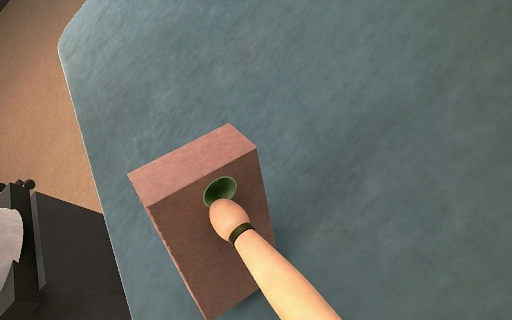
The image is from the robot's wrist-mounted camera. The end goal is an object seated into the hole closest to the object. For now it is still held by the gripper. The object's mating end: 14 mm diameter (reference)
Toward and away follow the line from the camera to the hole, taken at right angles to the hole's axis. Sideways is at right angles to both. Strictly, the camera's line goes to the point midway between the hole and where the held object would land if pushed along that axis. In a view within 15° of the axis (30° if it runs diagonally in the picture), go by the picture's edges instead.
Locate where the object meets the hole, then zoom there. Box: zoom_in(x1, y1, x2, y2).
zoom_in(160, 150, 320, 310)
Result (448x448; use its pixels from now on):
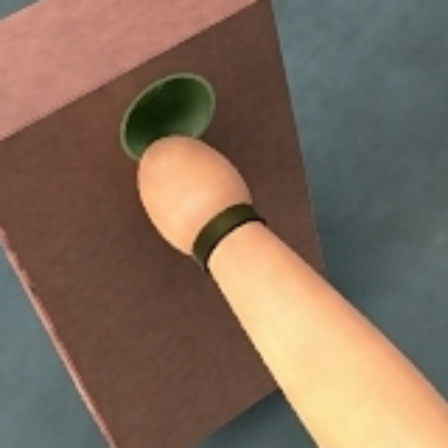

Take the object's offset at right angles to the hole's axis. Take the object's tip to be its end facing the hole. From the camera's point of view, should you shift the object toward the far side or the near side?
The near side

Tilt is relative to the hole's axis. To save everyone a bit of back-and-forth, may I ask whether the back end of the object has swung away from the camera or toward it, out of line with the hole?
Away

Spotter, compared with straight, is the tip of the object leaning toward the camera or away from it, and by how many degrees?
Toward the camera, 10.1°

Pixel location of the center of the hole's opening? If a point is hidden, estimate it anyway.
[168, 119]

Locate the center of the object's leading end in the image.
[155, 148]

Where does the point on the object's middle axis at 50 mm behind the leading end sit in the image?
[372, 413]

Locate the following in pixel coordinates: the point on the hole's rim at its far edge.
[189, 144]

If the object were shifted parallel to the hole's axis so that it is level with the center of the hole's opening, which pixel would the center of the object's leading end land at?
[153, 145]
